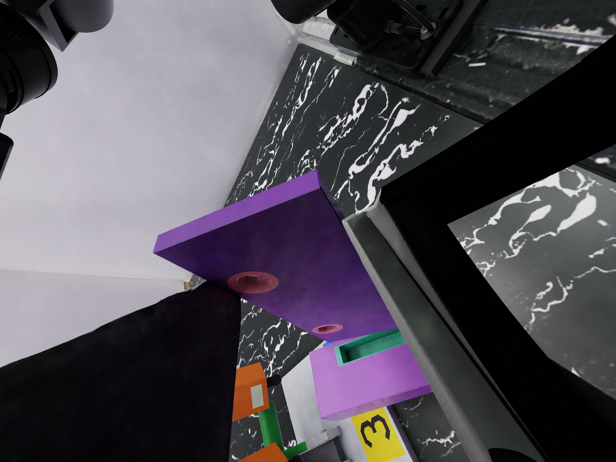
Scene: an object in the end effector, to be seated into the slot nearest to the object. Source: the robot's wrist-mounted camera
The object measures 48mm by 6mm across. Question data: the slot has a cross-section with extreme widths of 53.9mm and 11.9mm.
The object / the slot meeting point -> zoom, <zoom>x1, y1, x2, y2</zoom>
<zoom>200, 70, 510, 380</zoom>
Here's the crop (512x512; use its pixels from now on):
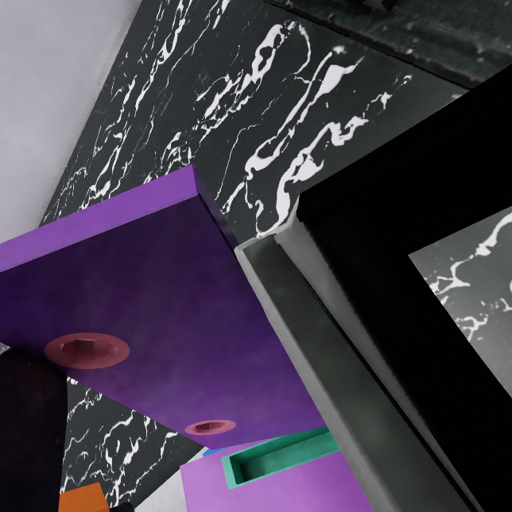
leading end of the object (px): (269, 430)
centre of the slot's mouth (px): (290, 449)
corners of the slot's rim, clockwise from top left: (229, 456), (345, 413), (358, 441), (236, 485)
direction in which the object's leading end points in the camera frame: [0.42, 0.51, 0.75]
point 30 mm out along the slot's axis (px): (269, 427)
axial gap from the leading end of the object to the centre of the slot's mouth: 27.3 mm
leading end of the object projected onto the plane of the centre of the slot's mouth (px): (288, 450)

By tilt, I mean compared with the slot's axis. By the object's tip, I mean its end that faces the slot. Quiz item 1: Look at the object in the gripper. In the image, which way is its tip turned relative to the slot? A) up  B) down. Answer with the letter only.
A

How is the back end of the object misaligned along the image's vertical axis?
Tilted down

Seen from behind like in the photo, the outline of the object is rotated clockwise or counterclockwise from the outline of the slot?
clockwise

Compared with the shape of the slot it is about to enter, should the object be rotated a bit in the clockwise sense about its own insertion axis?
No

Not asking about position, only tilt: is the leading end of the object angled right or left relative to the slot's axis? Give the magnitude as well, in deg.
1 degree left

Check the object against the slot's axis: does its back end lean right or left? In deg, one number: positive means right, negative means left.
+1

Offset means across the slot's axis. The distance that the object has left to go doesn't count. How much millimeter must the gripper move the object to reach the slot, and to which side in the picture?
0.9 mm to the right

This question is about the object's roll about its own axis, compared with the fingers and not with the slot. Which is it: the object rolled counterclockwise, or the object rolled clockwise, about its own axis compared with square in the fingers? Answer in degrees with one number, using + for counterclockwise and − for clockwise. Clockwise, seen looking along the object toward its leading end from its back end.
-9
